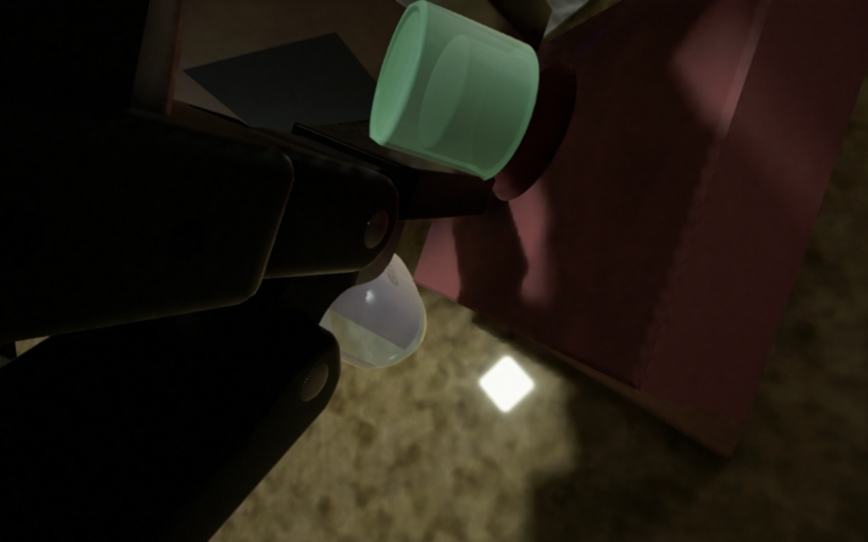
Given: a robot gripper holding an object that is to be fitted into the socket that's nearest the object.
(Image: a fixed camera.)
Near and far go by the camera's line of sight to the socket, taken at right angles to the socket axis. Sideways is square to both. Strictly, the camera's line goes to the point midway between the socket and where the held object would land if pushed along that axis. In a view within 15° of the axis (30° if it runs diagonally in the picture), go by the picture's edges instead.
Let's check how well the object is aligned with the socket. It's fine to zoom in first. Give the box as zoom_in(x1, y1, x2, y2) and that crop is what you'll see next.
zoom_in(310, 10, 620, 320)
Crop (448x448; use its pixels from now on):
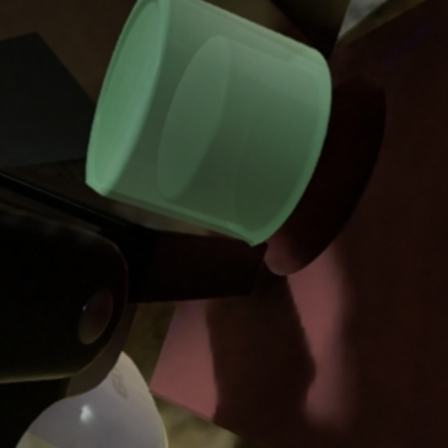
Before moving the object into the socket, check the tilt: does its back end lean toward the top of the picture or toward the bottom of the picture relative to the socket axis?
down
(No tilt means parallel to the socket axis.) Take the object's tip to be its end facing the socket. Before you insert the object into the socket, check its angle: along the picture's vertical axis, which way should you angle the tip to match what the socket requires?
Down
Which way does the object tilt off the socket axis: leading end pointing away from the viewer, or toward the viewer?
away
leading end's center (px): [275, 151]
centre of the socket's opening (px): [317, 177]
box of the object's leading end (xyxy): [228, 50, 334, 247]
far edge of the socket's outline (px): [283, 160]
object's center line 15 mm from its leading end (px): [164, 110]
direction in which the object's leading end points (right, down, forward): [0.91, 0.20, 0.37]
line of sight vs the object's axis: 66°
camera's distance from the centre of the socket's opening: 10.0 cm
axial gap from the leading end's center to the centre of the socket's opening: 6.6 mm
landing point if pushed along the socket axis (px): [320, 172]
